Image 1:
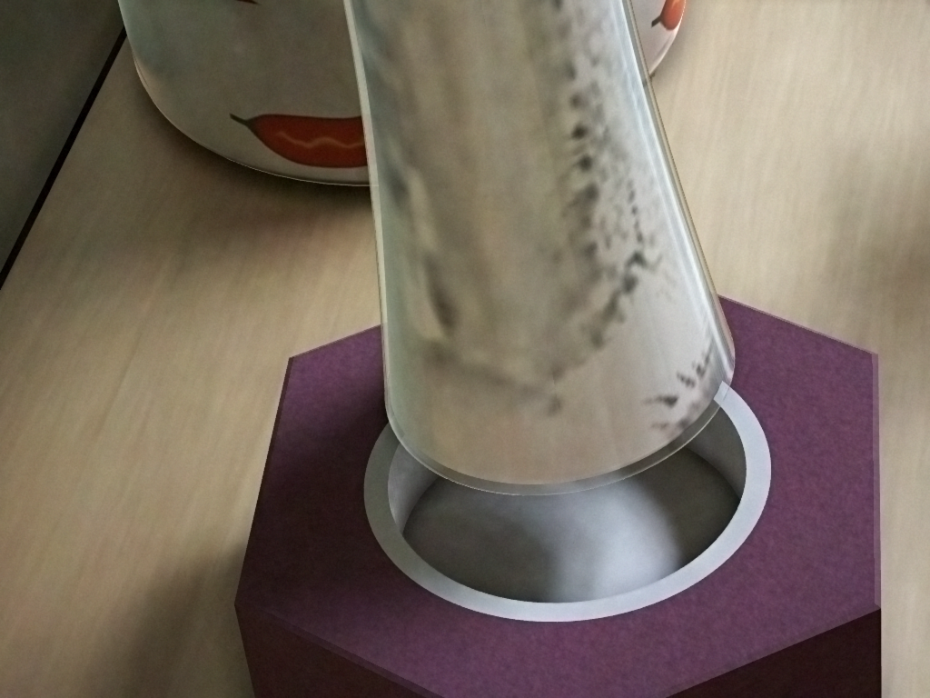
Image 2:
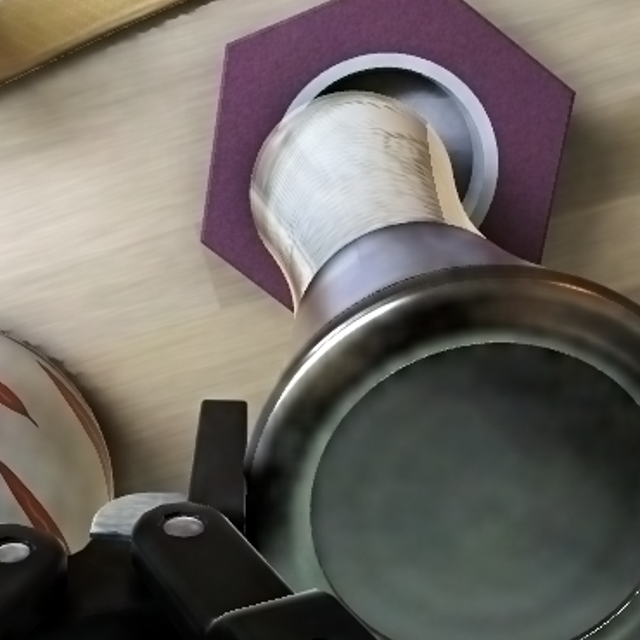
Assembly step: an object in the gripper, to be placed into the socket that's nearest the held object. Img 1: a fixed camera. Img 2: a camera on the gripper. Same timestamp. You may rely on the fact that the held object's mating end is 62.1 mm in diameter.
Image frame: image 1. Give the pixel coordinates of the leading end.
(559, 378)
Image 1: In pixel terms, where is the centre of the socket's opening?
(566, 472)
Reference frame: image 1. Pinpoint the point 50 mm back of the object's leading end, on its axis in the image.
(515, 149)
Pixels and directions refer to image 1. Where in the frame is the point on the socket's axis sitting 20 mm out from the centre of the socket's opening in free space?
(557, 388)
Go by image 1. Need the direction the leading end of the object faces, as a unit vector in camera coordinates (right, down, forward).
[0.17, 0.76, 0.63]
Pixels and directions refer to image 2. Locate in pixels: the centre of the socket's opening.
(384, 168)
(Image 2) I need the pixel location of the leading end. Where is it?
(351, 192)
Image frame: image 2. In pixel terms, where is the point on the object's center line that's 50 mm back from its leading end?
(369, 235)
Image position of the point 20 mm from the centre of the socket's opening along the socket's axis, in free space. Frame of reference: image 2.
(392, 177)
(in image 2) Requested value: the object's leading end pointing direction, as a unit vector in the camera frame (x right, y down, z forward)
[0.02, -0.28, 0.96]
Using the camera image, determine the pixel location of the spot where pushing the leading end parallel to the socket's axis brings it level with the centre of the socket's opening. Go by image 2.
(348, 187)
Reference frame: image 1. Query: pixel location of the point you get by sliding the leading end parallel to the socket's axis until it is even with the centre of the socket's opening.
(564, 423)
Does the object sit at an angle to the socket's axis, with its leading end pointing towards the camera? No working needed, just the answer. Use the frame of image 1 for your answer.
yes
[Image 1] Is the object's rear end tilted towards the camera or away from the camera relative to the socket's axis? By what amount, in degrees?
away, 2°
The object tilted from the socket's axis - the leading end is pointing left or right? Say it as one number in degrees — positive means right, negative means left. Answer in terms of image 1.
+4
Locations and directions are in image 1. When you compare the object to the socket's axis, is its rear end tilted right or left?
left
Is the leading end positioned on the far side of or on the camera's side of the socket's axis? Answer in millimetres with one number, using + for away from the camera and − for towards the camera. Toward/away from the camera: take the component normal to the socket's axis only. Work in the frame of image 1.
+12.6
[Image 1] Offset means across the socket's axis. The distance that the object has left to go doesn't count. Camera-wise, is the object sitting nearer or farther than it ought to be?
farther
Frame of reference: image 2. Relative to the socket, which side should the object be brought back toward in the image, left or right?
Right
